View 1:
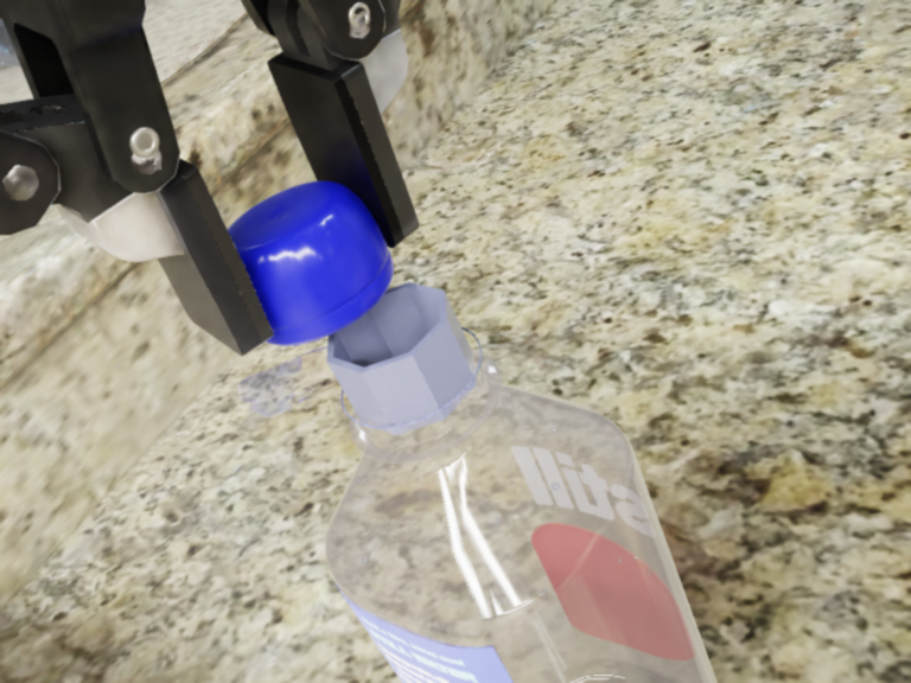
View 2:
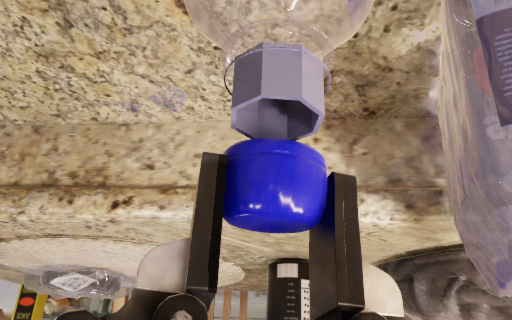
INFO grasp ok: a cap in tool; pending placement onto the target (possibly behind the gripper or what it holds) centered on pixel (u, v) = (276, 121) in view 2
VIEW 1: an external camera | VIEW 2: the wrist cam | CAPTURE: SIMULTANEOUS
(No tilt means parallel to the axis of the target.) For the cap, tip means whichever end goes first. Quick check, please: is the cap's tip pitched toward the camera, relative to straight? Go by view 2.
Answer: Yes

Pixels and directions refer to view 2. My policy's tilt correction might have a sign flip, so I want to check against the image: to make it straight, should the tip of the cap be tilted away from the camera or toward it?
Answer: The tip should be tilted away from the camera.

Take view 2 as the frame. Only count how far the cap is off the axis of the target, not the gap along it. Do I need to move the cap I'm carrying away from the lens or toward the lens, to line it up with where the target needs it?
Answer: I need to move it toward the lens.

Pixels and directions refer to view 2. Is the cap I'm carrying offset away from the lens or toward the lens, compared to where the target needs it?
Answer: It's offset away from the lens.

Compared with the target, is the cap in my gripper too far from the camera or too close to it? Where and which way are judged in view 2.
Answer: It's too far from the camera.

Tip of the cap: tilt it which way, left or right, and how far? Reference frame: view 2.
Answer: 2.2° to the left
